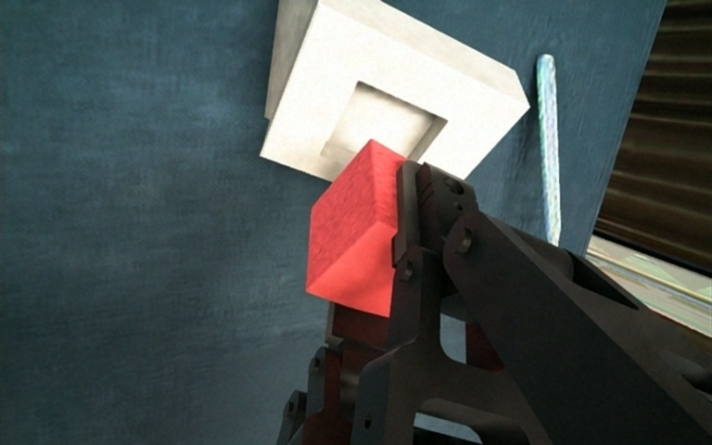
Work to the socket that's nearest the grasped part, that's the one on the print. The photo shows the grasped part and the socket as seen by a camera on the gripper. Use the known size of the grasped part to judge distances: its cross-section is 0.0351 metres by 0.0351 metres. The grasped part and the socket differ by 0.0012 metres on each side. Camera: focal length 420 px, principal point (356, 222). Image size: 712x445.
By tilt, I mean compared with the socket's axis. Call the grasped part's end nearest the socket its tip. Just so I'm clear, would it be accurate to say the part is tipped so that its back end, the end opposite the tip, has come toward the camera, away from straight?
Yes

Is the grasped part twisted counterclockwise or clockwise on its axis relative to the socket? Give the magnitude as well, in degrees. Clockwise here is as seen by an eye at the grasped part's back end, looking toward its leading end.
10° clockwise

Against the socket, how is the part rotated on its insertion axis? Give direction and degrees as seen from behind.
Clockwise 10°

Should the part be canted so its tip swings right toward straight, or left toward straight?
Right

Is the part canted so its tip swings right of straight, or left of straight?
Left

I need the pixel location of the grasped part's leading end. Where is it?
(381, 197)

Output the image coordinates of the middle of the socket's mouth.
(381, 138)

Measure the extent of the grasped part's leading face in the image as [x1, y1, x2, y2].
[310, 136, 455, 244]

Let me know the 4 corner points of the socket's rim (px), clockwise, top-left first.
(358, 79), (449, 120), (399, 185), (318, 155)

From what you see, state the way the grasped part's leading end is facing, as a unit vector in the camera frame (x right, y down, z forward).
[-0.03, -0.72, 0.69]

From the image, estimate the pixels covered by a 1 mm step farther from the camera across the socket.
2.1

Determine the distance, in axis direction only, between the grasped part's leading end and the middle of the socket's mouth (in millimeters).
32.4

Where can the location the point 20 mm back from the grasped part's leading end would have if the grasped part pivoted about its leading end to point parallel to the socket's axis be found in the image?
(382, 243)

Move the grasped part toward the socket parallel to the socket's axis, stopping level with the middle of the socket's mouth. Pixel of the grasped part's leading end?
(381, 138)

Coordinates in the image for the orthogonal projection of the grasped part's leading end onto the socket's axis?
(381, 197)

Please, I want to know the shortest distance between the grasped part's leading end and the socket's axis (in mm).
0.3
